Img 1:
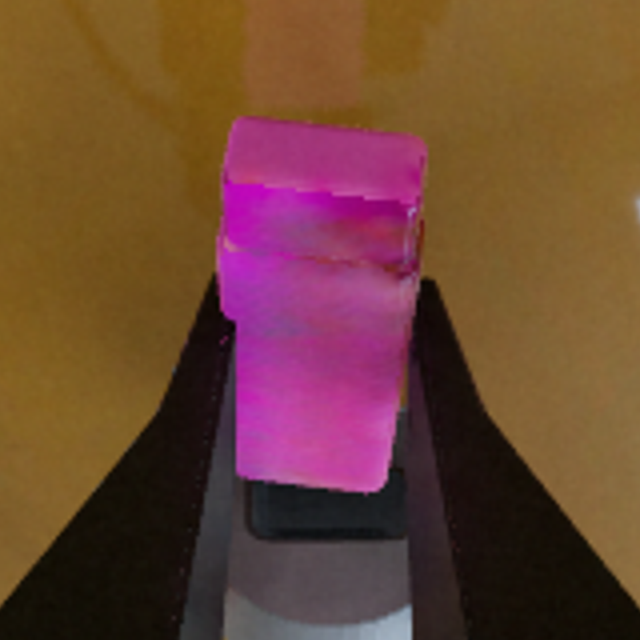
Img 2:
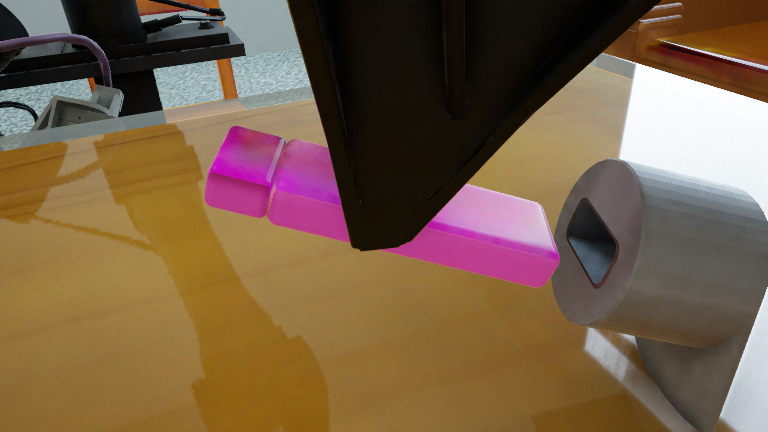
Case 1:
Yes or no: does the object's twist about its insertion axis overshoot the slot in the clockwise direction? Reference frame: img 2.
Yes
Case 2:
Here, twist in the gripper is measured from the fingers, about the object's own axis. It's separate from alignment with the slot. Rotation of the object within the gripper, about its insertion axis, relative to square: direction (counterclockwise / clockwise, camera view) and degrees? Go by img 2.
clockwise, 6°
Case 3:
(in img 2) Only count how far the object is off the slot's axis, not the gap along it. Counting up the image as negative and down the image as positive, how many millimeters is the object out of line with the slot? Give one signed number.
+3 mm
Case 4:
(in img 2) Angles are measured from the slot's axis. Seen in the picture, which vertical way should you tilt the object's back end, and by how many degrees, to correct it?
Down, 2°
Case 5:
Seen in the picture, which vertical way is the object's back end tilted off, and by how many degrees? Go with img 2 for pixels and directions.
Up, 2°
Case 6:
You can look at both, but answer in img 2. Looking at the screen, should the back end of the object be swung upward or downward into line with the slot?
downward
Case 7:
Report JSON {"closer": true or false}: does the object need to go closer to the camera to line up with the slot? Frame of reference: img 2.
{"closer": false}
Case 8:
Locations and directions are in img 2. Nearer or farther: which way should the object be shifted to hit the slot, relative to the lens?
Farther
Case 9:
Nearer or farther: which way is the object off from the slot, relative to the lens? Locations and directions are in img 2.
Nearer
